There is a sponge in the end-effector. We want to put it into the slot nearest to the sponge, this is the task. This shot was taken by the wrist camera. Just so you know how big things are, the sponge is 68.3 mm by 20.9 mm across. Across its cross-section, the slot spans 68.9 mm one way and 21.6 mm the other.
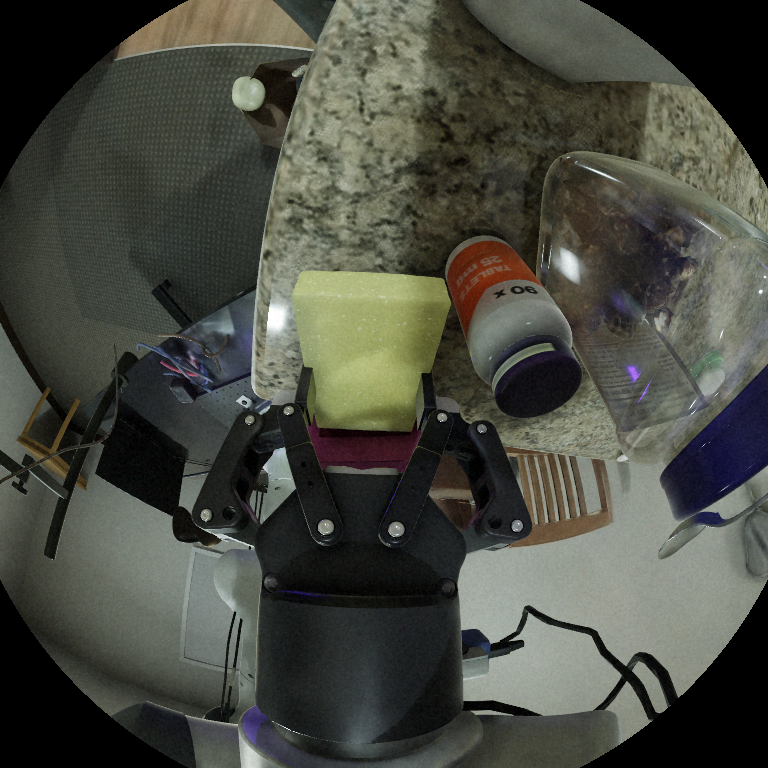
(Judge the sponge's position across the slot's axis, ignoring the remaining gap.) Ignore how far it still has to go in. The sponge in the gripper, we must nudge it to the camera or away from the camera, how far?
To the camera, 2 mm.
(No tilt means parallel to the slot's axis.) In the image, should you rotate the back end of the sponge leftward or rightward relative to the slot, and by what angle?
Leftward, 7°
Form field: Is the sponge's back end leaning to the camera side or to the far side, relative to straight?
The back end leans 5° to the camera side.
